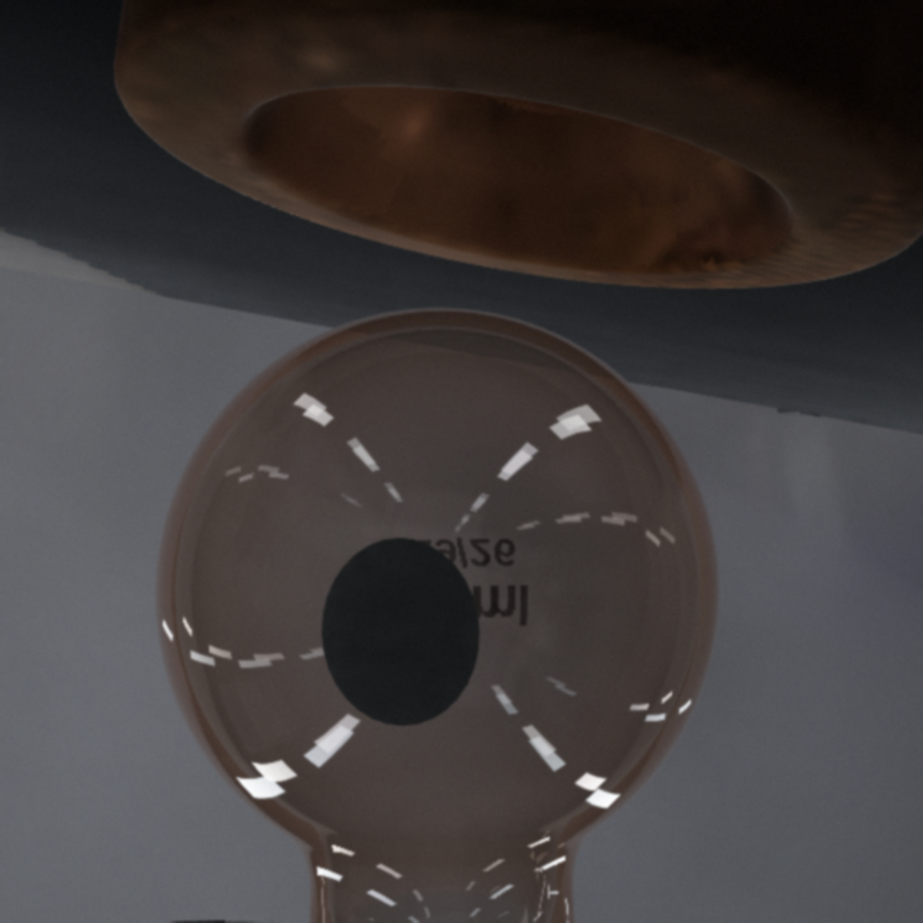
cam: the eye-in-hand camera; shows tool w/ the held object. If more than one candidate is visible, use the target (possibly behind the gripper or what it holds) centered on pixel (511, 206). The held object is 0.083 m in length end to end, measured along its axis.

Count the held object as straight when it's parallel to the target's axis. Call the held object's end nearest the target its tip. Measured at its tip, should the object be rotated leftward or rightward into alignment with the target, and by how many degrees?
Rightward, 10.3°
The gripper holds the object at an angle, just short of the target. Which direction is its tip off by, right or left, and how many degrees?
Left, 10.3 degrees
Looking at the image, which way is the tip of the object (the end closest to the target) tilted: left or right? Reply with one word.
left
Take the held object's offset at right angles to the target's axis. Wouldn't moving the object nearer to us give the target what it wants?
No
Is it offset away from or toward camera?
Toward
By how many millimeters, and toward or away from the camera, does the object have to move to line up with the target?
6.9 mm away from the camera.
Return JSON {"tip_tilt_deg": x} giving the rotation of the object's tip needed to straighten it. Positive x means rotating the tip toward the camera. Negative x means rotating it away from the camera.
{"tip_tilt_deg": 12.0}
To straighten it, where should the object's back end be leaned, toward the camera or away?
It should be leaned away from the camera.
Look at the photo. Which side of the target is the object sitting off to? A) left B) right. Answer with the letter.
A
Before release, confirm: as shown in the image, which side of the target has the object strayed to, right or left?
Left
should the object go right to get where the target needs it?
yes
